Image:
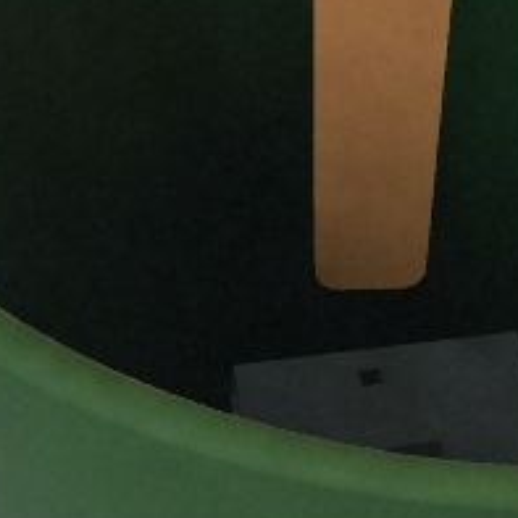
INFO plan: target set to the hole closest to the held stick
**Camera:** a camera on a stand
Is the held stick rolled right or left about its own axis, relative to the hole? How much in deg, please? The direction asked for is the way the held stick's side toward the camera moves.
left, 7°

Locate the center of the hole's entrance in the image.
(394, 460)

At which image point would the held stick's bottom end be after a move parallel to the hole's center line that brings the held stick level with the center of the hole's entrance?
(357, 455)

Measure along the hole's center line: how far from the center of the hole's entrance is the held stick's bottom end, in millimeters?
25.1 mm

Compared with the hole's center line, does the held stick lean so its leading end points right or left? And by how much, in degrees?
right, 1°

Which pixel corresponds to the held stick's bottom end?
(369, 281)

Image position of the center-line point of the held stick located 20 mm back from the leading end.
(378, 90)

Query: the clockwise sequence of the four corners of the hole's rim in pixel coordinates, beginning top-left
(339, 456), (439, 439), (447, 463), (345, 481)

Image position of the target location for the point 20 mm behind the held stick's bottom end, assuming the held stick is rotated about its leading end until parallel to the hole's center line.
(383, 89)

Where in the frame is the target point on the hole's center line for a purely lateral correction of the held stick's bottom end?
(412, 287)

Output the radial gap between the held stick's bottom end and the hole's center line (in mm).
3.7 mm
